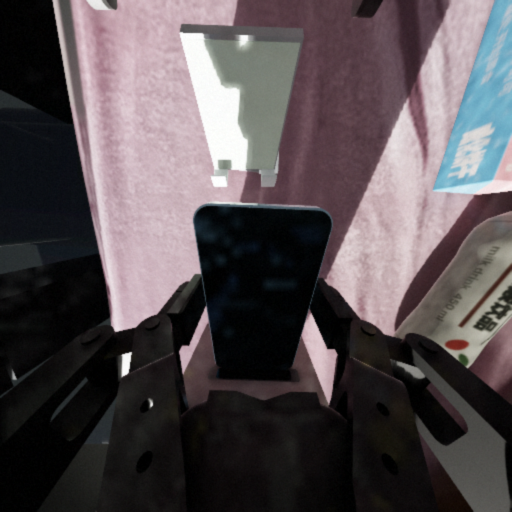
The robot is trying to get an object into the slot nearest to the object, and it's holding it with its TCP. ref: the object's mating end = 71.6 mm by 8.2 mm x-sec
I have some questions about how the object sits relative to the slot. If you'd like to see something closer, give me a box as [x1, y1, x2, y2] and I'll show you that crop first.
[140, 170, 400, 430]
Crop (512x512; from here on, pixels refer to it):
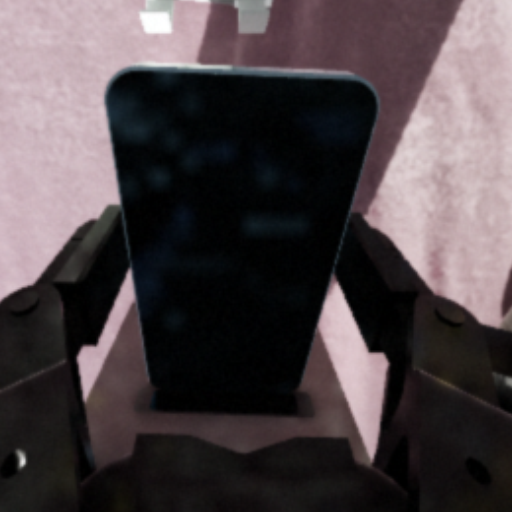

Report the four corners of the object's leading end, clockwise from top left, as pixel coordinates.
(163, 373), (286, 376), (289, 395), (159, 392)

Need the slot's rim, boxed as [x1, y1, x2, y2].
[148, 389, 299, 415]

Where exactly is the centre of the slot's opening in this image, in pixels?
(224, 402)

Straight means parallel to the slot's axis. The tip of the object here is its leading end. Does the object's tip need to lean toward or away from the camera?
It needs to lean toward the camera.

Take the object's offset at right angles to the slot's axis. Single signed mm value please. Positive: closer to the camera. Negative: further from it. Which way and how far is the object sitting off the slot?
2

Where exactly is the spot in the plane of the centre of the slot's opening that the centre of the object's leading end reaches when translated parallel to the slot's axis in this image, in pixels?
(223, 406)

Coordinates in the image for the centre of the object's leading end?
(224, 384)

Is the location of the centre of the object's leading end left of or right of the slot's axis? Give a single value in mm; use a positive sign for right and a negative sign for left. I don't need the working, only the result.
0

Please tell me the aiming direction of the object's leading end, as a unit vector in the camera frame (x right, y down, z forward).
[-0.04, 0.89, 0.46]

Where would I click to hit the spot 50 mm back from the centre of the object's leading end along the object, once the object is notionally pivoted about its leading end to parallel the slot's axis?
(229, 294)

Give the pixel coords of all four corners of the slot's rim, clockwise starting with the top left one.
(154, 389), (294, 394), (299, 415), (148, 410)

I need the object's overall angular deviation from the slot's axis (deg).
14°
